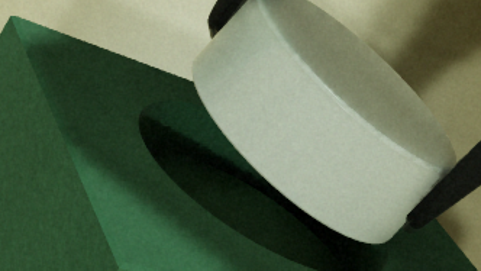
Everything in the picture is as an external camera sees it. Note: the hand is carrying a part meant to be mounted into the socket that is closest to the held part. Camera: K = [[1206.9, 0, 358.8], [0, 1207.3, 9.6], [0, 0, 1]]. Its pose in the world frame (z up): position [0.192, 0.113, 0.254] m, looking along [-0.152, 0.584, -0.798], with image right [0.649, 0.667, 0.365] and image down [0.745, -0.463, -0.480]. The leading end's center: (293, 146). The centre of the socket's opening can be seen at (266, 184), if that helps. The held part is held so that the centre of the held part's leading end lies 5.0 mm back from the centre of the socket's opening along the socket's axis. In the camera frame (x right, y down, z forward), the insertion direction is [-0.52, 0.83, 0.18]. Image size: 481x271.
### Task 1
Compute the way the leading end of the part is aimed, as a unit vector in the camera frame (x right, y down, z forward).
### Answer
[-0.66, 0.73, 0.18]
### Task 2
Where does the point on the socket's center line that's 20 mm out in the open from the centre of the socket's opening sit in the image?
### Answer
(330, 82)
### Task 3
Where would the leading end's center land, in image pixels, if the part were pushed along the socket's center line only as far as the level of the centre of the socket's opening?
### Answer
(278, 169)
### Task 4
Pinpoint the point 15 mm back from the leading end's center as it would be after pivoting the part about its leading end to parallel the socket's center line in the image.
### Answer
(340, 72)
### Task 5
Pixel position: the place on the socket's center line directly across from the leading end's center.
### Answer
(281, 159)
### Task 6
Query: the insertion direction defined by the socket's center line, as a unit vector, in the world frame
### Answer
[0.25, -0.63, -0.74]
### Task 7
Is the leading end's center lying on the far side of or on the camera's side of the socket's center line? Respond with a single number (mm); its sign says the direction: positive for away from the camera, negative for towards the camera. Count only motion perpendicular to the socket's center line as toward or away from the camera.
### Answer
9
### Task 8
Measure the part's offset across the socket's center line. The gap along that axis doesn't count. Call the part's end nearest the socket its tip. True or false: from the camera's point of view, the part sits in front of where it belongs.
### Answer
False
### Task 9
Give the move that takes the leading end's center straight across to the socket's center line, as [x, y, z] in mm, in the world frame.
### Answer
[1.2, -6.6, 6.1]
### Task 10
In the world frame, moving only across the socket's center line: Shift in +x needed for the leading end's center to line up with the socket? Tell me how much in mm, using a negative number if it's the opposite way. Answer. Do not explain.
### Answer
1
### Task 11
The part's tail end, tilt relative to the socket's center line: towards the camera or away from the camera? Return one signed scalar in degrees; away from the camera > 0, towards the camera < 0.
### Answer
0
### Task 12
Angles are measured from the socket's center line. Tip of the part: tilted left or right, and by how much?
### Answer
Left by 10°
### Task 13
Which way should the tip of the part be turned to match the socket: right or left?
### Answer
Right
